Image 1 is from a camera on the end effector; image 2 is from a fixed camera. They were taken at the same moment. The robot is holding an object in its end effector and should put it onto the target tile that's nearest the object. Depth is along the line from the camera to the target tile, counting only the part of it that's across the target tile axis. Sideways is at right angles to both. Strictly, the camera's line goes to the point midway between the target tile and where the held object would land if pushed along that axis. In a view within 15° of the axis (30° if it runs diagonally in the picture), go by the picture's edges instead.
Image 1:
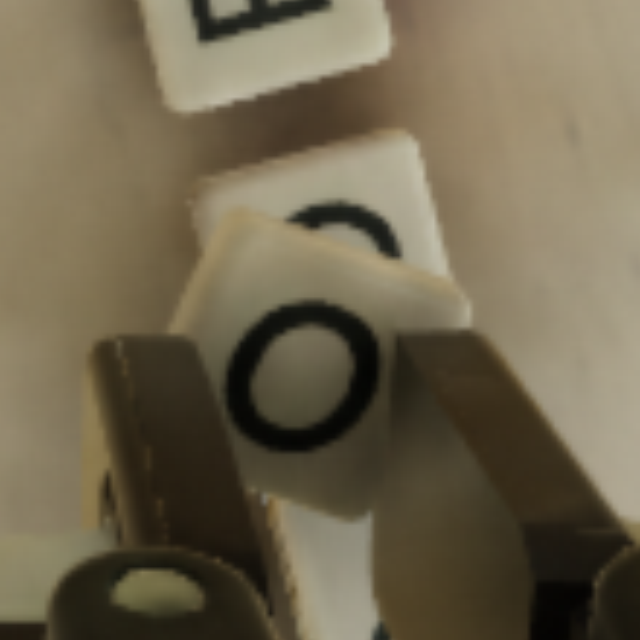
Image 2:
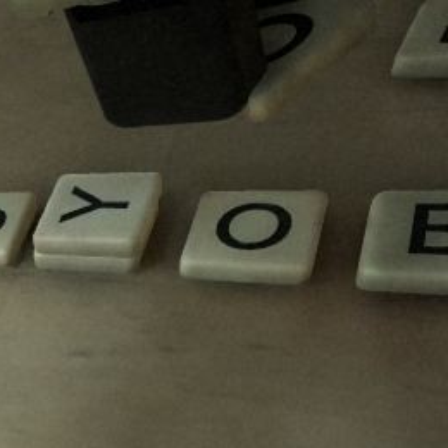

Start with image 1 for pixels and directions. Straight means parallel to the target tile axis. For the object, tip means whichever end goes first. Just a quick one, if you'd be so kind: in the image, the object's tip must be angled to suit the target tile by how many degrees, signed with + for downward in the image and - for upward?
+14°
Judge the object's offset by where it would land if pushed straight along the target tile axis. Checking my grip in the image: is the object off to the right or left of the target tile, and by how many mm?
Left, 5.7 mm
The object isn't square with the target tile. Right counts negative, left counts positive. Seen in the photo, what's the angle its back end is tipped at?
-7°
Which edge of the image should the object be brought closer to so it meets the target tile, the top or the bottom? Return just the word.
top
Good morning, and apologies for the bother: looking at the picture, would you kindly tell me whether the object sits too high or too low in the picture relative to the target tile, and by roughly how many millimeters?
Too low, by 3.3 mm
